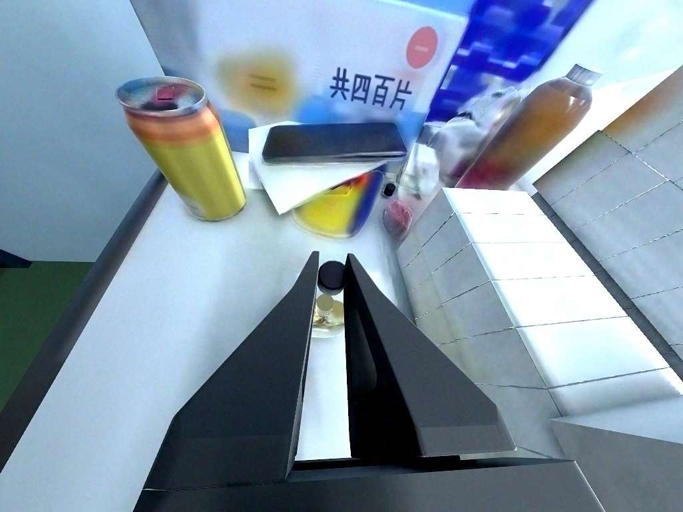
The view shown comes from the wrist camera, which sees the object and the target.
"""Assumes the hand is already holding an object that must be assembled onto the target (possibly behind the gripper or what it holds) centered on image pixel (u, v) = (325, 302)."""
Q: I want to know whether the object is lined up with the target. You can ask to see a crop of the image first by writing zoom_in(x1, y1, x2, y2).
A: zoom_in(270, 220, 370, 320)
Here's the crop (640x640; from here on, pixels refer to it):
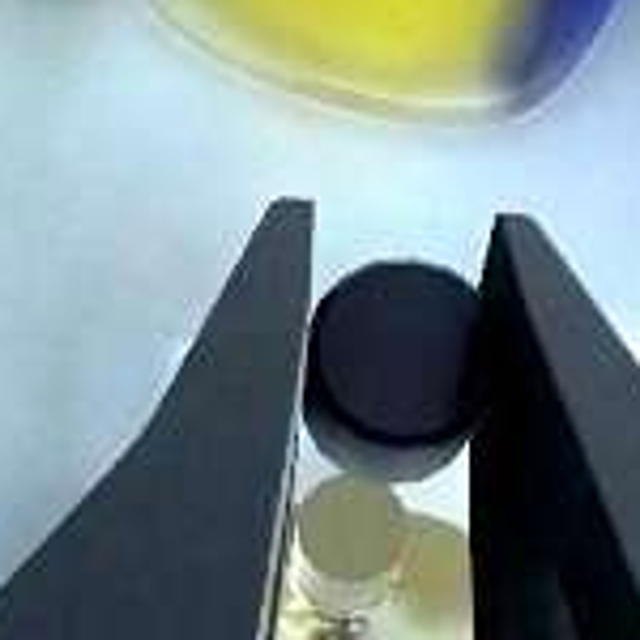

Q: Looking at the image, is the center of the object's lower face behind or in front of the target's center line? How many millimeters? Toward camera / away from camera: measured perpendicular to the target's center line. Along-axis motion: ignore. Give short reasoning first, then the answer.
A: Lower end at x=390, y=396, target at x=352, y=526
Gap along the axis ≈ 29.3 mm
Pushed straight on, it lands at x=361, y=510
Its miss has a component of 17.4 px away from the viewer
Scale that way ≈ 9.51 px/mm
Offset = 17.4 / 9.51 = 1.8 mm
=> 1.8 mm behind

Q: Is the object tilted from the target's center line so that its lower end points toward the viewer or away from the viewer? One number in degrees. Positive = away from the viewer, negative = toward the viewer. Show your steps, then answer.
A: If it were straight, the object would be seen about 24° from end-on
It's seen about 16° from end-on
Its tail end leans 24 - 16 = 8° toward the viewer, so its lower end points away from the viewer
=> 8

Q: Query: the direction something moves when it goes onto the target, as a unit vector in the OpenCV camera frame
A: [-0.15, 0.51, 0.85]

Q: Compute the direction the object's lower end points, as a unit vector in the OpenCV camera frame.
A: [-0.14, 0.38, 0.91]

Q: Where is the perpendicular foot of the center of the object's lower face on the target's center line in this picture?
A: x=380, y=415
